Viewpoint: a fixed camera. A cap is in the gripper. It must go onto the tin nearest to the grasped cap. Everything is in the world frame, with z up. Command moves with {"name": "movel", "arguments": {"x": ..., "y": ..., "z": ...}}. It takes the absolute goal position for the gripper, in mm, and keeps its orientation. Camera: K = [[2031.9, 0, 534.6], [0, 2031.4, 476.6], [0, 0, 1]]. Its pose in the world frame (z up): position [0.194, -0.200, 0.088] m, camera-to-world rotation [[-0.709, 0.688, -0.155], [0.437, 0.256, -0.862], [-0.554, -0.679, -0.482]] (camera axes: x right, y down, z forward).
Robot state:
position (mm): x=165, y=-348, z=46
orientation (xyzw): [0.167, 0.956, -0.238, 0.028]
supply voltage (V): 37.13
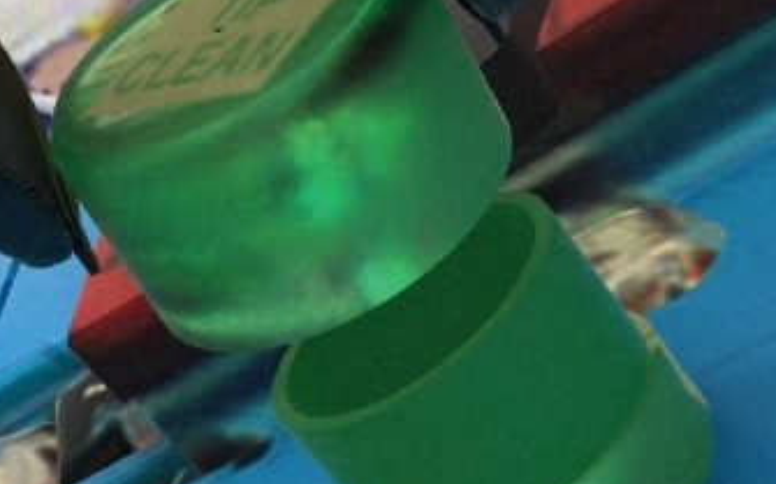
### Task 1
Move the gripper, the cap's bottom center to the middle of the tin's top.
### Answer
{"name": "movel", "arguments": {"x": 165, "y": -346, "z": 37}}

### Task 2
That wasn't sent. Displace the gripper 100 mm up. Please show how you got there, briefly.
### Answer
Now at x=165, y=-348, z=46
Move by x=0, y=0, z=100
x: 165 + 0 = 165
y: -348 + 0 = -348
z: 46 + 100 = 146
Answer: {"name": "movel", "arguments": {"x": 165, "y": -348, "z": 146}}
